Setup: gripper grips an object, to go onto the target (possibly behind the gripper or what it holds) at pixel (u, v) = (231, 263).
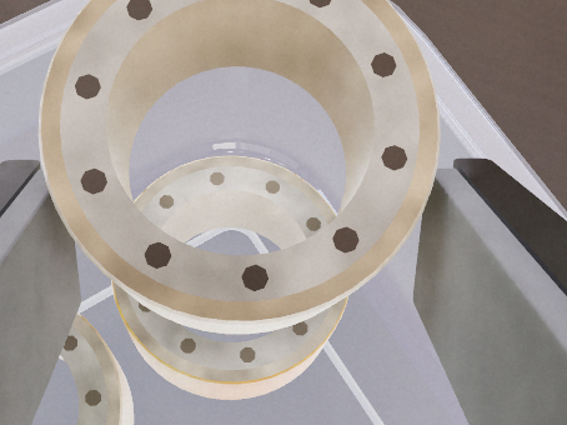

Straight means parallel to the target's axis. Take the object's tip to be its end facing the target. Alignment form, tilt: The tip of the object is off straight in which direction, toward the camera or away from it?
The tip is off straight by 10° away from the camera.
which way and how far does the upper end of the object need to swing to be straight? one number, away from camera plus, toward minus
+10°
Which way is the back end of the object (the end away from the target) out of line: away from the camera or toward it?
Toward it
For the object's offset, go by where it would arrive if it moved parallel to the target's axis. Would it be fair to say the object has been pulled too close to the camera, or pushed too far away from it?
pushed
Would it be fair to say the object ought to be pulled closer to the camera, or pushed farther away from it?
pulled
